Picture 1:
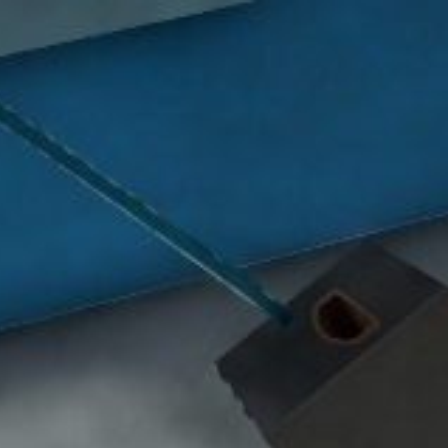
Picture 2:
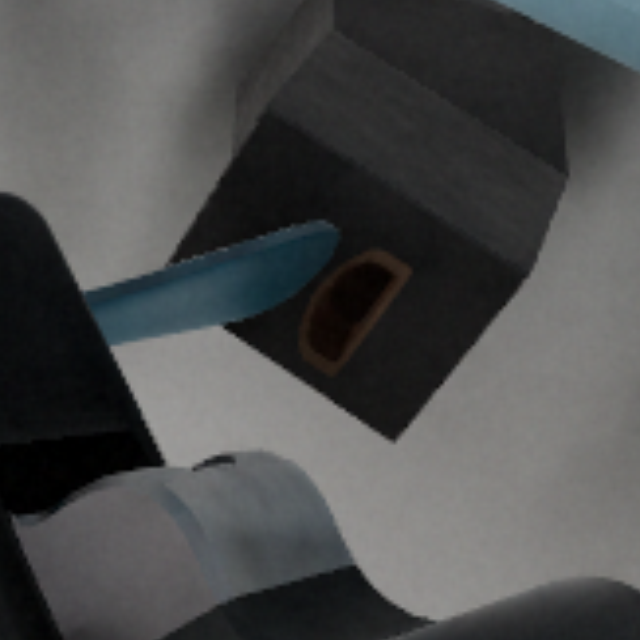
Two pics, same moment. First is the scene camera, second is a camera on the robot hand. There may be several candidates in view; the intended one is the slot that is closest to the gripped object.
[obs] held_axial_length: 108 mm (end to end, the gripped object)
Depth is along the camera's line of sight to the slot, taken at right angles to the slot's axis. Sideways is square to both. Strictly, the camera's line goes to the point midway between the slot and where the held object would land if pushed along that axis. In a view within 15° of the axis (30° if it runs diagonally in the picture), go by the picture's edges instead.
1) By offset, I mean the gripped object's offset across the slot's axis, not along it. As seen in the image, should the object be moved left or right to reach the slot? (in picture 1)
Right
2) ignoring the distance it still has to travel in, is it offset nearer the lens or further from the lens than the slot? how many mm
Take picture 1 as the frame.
further from the lens, 5.5 mm
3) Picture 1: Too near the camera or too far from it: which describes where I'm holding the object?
Too far from it.
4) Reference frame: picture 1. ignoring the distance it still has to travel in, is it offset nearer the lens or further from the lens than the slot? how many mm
further from the lens, 5.5 mm
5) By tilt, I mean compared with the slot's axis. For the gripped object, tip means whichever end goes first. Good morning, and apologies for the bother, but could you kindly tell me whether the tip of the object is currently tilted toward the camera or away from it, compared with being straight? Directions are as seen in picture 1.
Toward
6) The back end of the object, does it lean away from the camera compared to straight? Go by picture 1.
Yes
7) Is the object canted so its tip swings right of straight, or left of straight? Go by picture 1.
Right
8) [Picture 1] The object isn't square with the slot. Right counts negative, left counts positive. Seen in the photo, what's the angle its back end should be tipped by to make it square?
-19°
